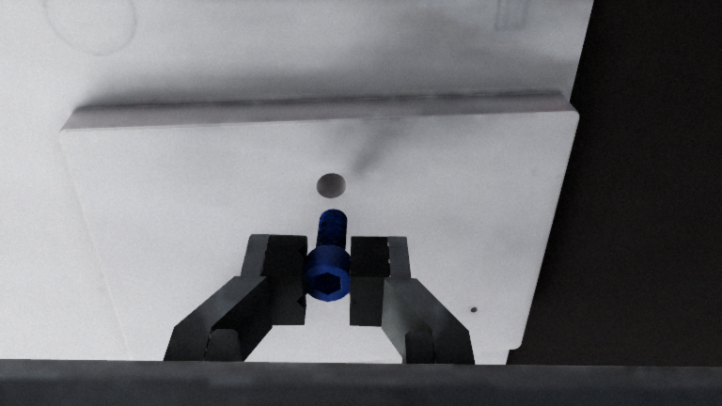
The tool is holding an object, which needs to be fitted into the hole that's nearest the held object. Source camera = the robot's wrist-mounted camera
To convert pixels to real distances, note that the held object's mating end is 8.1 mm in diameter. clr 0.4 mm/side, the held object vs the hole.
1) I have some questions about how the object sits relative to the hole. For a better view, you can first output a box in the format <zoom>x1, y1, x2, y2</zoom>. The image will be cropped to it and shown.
<zoom>260, 120, 420, 280</zoom>
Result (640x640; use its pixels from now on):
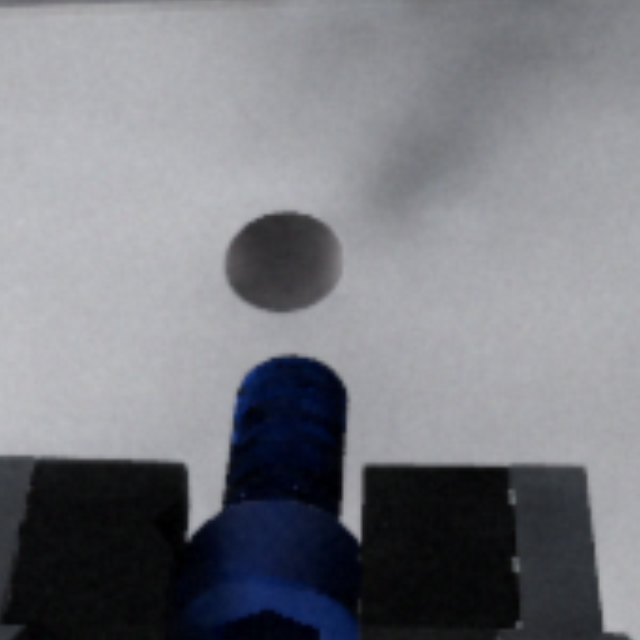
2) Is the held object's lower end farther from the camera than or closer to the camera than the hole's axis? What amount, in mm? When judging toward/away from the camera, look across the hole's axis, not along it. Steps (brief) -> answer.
Leading end at [292, 396], hole at [285, 263]
Gap along the axis ≈ 12.0 mm
Pushed straight in, it lands at [281, 305]
Its miss has a component of 40.9 px farther from the camera
Scale that way ≈ 10.76 px/mm
Offset = 40.9 / 10.76 = 3.8 mm
Final answer: 3.8 mm farther
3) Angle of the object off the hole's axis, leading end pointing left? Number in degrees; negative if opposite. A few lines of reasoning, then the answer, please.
Leading end at [292, 396]
20 mm back along its center line: [275, 570]
If it were straight, that would be at [313, 574]
The difference has a component of 37.1 px left
At about 15.12 px/mm, that's 37.1 / 15.12 = 2.5 mm
Its rear end leans asin(2.5 / 20) = 7° that way, so its leading end points right
Final answer: -7
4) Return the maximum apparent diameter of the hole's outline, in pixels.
117
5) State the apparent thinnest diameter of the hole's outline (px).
97
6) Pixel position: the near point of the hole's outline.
[279, 214]
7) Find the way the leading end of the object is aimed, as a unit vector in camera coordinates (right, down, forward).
[0.01, -0.55, 0.83]
